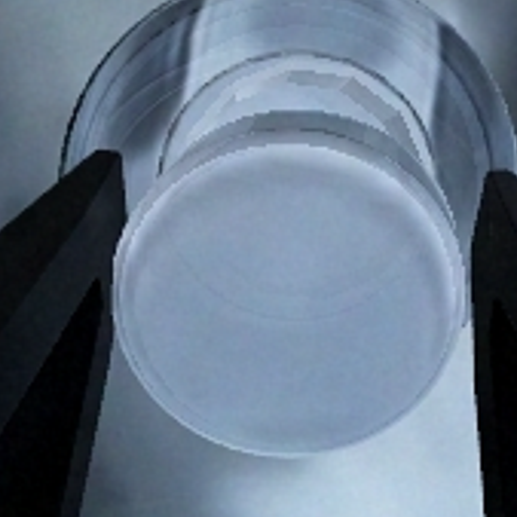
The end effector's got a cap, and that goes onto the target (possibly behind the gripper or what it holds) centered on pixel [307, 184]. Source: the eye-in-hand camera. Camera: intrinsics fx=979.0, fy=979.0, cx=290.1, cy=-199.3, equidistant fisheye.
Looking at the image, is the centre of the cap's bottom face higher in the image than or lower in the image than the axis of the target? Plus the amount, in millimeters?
11 mm lower
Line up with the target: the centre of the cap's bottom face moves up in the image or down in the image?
up
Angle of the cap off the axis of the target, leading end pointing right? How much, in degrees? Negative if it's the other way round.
+3
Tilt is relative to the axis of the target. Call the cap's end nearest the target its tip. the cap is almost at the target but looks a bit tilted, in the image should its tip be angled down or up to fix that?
its tip should be angled down.
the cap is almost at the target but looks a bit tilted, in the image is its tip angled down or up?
its tip is angled up.
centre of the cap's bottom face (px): (295, 267)
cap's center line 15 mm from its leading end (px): (296, 293)
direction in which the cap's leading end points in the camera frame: [0.00, 0.27, 0.96]
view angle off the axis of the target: 5 degrees
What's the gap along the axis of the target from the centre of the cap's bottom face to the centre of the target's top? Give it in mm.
Hard to tell from nearly end-on: roughly 5 to 20 mm. A side view would settle it.
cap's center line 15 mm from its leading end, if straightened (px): (304, 277)
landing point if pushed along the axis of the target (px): (290, 262)
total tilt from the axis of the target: 8 degrees
